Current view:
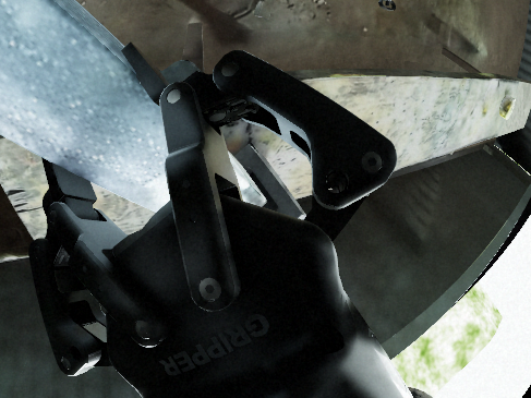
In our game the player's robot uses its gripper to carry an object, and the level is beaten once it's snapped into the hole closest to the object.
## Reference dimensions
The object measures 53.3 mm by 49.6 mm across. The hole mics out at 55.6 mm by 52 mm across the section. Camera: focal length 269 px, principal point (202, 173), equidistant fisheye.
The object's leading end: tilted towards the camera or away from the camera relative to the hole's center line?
towards
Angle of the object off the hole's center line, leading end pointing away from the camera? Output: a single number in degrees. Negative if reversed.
-4
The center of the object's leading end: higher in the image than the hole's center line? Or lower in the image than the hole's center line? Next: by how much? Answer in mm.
0.2 mm higher
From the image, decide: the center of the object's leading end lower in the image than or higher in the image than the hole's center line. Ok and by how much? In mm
0.2 mm higher
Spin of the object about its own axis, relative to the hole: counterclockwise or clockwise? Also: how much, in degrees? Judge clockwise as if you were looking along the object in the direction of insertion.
1° counterclockwise
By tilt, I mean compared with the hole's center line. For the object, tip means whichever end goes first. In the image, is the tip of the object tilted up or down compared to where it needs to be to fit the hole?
down
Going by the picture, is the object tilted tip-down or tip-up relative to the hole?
tip-down
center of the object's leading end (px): (228, 199)
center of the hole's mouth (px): (241, 204)
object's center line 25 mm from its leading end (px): (215, 189)
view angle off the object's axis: 32°
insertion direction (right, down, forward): [0.51, 0.25, 0.83]
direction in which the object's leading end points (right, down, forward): [0.50, 0.39, 0.77]
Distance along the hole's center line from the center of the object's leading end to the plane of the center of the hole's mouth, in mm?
Can't tell exactly from this far: roughly 5 to 32 mm. A closer look would help.
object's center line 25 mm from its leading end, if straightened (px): (215, 194)
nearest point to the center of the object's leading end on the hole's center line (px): (229, 199)
